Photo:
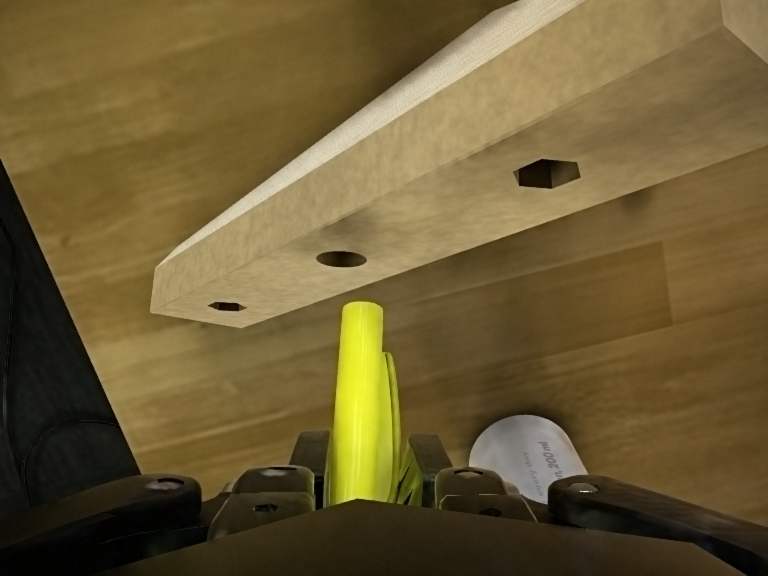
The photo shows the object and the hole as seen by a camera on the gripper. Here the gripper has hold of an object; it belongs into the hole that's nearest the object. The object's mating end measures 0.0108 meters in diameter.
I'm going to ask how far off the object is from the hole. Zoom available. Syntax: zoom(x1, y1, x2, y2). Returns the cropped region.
zoom(290, 240, 540, 490)
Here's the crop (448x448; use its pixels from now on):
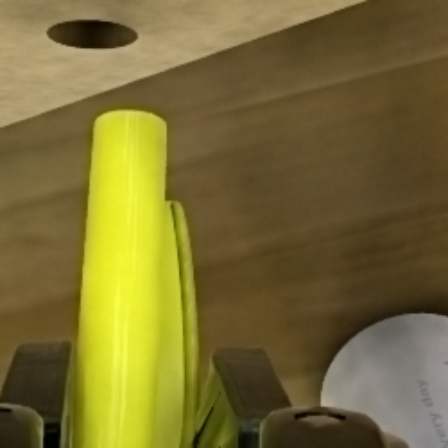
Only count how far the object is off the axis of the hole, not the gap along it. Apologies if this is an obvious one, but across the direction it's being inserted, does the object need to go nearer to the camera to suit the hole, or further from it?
further
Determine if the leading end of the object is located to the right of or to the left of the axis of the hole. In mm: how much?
Right, 6.2 mm
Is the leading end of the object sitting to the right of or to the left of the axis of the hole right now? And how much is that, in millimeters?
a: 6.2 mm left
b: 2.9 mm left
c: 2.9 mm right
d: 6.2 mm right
d
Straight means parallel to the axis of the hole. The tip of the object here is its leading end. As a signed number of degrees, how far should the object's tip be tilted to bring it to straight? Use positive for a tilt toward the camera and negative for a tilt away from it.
+9°
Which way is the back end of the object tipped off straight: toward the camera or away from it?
The back end is tipped toward the camera.
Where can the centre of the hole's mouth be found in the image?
[92, 35]
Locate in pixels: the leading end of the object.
[130, 124]
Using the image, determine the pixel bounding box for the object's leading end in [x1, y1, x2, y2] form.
[94, 108, 166, 138]
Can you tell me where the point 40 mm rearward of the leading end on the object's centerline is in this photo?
[118, 400]
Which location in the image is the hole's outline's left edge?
[46, 33]
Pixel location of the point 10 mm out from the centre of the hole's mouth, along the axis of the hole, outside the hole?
[89, 97]
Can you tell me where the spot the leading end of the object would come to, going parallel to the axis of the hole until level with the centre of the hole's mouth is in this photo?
[133, 27]
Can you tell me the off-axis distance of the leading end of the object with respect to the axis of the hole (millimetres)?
7.6 mm
